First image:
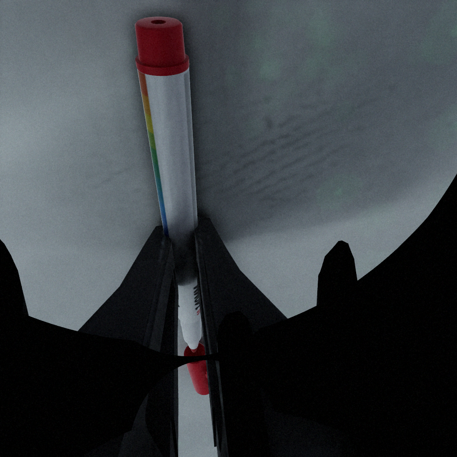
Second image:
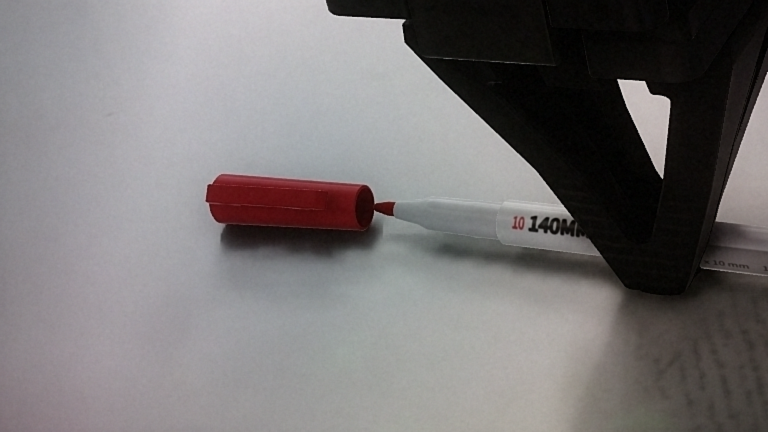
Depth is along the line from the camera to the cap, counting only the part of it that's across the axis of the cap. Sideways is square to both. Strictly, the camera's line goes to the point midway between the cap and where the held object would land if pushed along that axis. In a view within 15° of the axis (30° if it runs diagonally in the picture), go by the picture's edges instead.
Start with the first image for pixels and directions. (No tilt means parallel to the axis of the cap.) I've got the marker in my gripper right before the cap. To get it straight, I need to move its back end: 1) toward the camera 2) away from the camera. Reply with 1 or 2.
2
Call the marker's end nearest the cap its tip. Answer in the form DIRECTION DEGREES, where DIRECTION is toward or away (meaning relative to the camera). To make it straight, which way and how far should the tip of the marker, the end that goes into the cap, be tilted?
toward 2
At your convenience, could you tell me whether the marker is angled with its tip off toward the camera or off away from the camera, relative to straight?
Away
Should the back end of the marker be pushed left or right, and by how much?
Left, 5°
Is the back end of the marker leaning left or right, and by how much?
Right, 5°
